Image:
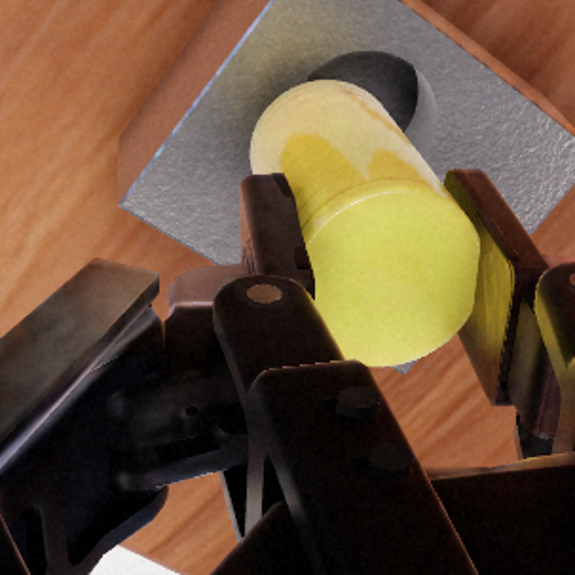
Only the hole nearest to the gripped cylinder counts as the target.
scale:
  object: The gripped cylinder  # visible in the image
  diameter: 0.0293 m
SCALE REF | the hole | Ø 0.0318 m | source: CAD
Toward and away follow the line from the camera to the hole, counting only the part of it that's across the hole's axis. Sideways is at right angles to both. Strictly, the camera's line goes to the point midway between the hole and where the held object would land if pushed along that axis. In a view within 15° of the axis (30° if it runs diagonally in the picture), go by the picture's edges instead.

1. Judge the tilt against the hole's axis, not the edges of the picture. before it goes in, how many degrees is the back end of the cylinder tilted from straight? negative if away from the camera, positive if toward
+4°
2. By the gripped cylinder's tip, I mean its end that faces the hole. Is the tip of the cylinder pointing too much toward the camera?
No
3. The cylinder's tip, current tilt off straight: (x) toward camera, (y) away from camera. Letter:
y
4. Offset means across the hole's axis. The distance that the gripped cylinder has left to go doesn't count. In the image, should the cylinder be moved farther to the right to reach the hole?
Yes
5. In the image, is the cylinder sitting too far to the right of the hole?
No
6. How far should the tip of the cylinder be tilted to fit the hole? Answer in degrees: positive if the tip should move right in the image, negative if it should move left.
+2°
